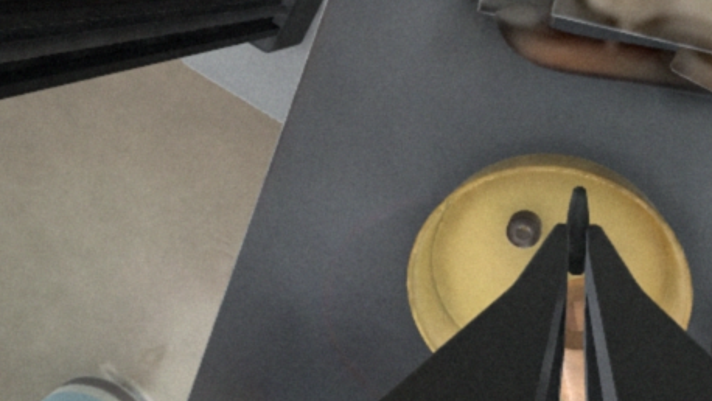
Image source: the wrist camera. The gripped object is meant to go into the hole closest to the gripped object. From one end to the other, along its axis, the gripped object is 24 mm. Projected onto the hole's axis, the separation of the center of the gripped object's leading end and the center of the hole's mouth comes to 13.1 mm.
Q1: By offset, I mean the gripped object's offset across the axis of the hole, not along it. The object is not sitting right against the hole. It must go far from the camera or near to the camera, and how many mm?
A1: Near to the camera, by 3 mm.
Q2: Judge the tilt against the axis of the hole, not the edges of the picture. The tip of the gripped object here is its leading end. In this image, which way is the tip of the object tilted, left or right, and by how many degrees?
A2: Left, 8.1 degrees
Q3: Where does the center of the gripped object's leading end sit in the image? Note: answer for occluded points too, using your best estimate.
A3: (576, 268)
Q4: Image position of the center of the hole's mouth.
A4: (579, 315)
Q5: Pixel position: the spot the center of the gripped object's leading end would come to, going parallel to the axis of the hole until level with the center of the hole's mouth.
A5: (582, 304)
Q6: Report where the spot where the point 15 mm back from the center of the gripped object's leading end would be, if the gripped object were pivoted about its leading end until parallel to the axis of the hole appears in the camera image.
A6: (568, 221)
